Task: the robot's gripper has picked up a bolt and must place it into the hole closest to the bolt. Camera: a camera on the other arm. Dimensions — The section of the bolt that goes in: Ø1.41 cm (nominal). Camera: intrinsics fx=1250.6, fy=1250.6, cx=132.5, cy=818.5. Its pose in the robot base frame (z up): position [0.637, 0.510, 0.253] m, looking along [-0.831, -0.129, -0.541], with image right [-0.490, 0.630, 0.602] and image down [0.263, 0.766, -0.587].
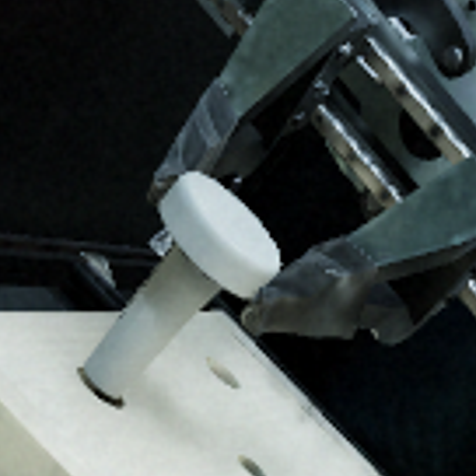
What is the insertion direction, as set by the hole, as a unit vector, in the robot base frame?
[0.00, 0.00, -1.00]

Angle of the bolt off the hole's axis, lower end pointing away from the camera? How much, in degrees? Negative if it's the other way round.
4.2

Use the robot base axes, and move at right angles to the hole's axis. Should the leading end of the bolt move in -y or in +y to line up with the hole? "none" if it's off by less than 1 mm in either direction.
none

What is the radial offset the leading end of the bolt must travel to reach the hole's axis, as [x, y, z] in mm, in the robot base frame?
[-2.3, 0.0, 0.0]

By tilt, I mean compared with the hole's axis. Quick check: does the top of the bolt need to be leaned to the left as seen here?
Yes.

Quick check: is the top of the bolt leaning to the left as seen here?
No.

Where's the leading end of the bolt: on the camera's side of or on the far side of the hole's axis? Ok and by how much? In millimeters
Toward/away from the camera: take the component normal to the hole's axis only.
Hard to tell from this view: somewhere between 12.0 mm to the camera's side and 1.0 mm to the far side. I'd look again from closer, or from another side.

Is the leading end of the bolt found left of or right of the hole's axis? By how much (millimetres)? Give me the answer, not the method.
Left, 0.9 mm

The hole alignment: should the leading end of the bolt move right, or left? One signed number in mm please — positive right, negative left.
0.9
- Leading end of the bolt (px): [102, 379]
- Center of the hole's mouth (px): [101, 387]
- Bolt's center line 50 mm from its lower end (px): [220, 237]
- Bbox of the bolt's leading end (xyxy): [82, 361, 122, 398]
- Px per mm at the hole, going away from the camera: 1.2
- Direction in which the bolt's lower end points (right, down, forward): [-0.61, 0.52, 0.59]
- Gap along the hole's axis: 2.6 mm
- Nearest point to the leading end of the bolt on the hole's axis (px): [106, 380]
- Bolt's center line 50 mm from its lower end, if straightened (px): [217, 229]
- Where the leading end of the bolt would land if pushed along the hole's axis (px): [97, 387]
